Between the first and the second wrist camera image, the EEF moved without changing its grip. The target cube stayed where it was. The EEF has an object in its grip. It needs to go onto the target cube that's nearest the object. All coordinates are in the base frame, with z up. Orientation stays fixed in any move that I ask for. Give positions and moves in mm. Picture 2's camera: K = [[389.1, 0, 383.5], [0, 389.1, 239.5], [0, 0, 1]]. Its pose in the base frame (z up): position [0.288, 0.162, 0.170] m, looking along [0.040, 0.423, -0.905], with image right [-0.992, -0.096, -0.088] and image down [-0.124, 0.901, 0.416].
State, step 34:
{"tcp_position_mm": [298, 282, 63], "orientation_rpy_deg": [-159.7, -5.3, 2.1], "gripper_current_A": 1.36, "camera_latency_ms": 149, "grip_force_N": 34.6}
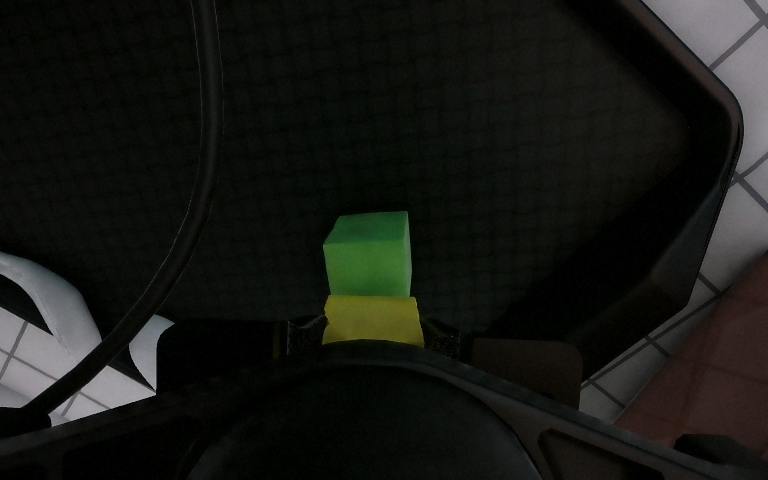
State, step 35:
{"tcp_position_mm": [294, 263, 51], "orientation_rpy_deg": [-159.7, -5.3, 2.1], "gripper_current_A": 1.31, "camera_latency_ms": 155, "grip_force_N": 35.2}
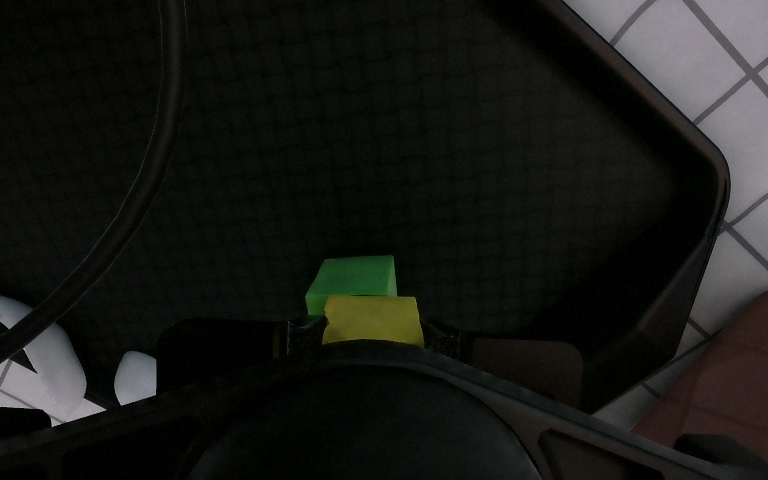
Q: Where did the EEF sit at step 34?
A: [298, 282, 63]
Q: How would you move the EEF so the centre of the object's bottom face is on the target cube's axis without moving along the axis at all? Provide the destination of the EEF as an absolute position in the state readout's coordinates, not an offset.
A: [303, 266, 51]
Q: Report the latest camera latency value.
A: 155 ms
